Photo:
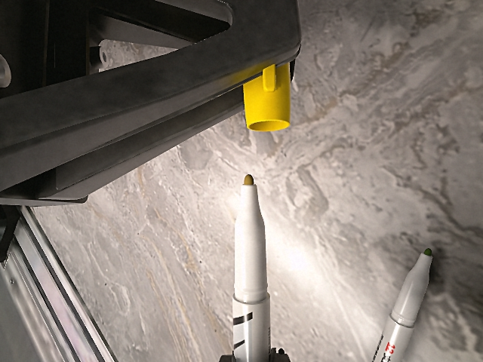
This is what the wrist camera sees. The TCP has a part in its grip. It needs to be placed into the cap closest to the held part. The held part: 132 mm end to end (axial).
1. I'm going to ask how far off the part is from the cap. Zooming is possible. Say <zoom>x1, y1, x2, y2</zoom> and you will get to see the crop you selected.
<zoom>130, 90, 360, 320</zoom>
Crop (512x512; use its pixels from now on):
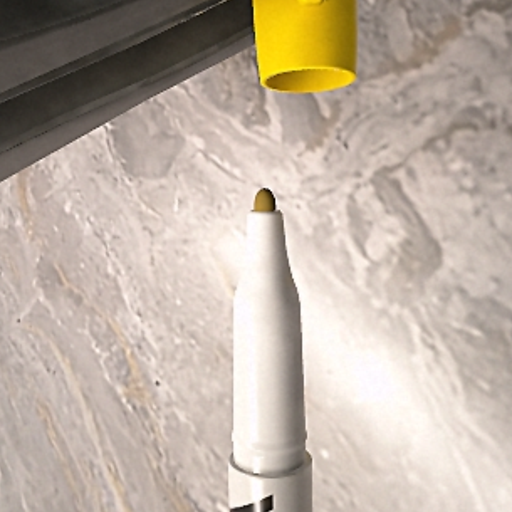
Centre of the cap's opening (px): (308, 81)
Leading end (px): (264, 187)
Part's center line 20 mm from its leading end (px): (267, 356)
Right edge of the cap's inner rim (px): (351, 78)
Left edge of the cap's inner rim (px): (265, 83)
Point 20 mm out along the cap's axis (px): (316, 258)
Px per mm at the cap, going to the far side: 2.4
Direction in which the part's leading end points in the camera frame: [-0.02, -1.00, -0.10]
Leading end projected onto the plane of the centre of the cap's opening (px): (260, 89)

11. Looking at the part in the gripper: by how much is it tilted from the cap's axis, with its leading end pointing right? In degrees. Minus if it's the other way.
1

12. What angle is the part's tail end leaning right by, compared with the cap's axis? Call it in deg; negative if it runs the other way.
-1

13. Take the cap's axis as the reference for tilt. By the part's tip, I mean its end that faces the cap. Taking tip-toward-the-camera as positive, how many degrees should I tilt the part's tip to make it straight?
-11 degrees

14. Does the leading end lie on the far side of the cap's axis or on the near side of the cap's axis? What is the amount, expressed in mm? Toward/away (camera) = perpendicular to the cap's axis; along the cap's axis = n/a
2.8 mm to the far side

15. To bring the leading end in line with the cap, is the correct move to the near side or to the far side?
Near side
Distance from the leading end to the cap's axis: 6.1 mm
